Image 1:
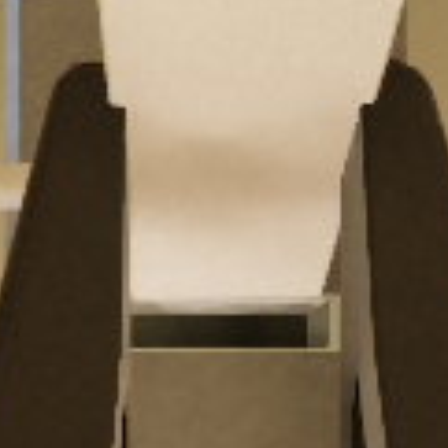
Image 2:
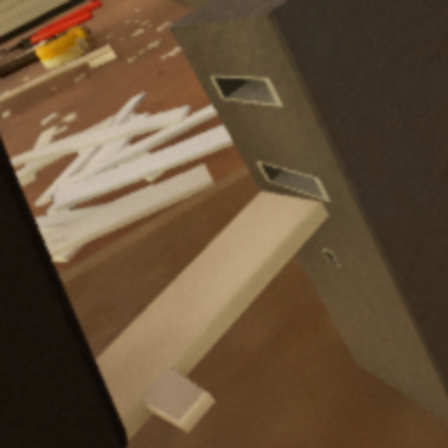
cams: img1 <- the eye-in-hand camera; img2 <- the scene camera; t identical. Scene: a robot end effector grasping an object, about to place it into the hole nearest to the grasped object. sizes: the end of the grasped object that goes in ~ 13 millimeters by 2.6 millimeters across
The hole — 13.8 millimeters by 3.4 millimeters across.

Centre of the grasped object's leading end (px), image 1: [225, 279]
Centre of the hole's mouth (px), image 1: [228, 323]
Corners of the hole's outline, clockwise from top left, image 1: [126, 298], [329, 298], [330, 347], [126, 347]
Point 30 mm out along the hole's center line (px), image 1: [288, 273]
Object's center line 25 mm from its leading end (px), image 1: [228, 196]
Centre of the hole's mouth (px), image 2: [290, 179]
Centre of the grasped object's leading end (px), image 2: [293, 201]
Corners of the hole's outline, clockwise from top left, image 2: [260, 162], [314, 178], [324, 199], [269, 181]
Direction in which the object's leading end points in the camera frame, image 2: [0.63, -0.66, 0.41]
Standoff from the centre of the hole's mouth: 0.0012 m
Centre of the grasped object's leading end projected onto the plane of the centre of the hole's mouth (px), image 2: [300, 196]
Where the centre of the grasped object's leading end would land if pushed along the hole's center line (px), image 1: [223, 281]

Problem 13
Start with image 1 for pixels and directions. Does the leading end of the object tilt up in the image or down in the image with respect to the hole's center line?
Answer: Down

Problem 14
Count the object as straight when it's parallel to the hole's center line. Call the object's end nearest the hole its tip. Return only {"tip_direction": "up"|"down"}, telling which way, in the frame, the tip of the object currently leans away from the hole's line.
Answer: {"tip_direction": "down"}

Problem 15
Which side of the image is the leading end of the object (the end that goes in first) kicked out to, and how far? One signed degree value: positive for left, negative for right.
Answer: -6°

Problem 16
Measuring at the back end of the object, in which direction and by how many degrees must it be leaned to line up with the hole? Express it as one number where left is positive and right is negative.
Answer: -6°

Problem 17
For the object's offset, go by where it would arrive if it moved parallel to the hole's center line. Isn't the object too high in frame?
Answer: Yes

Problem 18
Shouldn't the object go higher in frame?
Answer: No

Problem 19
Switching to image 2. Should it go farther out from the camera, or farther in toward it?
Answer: Farther in toward the camera, 1.1 mm.

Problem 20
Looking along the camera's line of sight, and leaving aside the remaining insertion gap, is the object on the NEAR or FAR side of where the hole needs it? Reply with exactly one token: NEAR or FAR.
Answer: FAR
